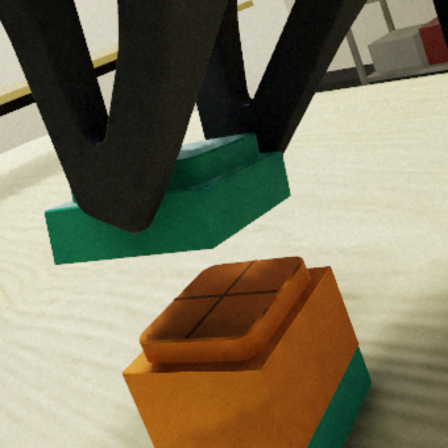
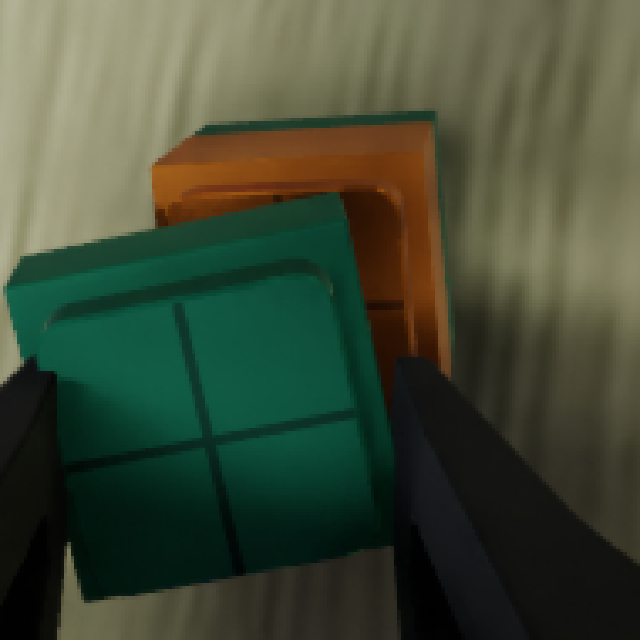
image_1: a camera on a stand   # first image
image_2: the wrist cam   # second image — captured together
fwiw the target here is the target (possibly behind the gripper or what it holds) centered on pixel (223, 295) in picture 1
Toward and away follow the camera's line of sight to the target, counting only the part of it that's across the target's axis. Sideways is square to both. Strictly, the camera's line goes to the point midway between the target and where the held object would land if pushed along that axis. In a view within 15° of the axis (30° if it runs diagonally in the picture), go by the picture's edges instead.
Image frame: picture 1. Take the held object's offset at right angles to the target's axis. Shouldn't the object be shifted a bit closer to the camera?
No
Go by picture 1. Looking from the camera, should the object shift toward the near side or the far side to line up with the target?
Far side
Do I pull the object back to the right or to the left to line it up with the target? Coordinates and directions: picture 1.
right
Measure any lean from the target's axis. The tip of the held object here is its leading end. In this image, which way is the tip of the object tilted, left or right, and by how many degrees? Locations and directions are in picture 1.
Left, 10 degrees
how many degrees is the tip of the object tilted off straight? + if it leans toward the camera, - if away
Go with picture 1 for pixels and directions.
+7°
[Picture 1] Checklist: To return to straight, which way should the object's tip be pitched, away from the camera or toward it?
The tip should be pitched 7° away from the camera.
